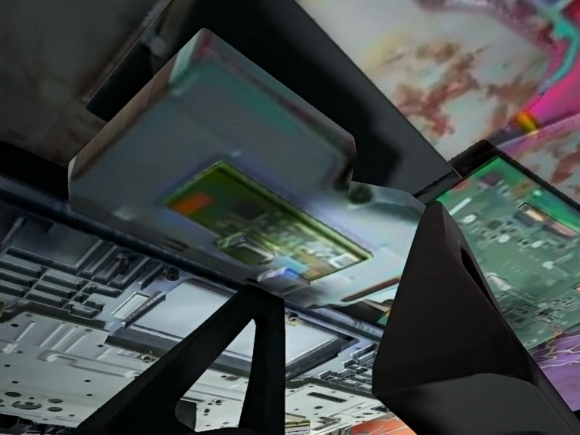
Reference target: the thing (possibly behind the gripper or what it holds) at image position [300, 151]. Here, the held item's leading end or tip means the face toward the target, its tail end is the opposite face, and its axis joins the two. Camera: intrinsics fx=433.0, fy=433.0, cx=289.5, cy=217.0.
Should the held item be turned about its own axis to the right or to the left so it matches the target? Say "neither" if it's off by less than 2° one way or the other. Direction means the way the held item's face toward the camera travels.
neither
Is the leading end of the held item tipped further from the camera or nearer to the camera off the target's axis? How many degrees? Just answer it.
nearer, 6°
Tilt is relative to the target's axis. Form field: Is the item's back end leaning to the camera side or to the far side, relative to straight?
The back end leans 6° to the far side.
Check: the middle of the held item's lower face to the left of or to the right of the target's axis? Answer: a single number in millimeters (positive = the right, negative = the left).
-6
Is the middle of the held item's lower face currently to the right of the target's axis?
no
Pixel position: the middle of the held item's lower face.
(292,217)
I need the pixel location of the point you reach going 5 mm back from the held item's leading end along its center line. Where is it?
(292,231)
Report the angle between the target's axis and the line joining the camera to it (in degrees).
41°
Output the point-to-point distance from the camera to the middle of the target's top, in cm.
15.5 cm
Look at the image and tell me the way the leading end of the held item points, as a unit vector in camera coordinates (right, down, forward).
[-0.05, -0.82, 0.57]
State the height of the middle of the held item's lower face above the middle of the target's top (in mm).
31 mm
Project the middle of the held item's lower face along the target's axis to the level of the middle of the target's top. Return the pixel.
(283,152)
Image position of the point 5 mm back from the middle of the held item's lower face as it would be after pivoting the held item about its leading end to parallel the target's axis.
(293,230)
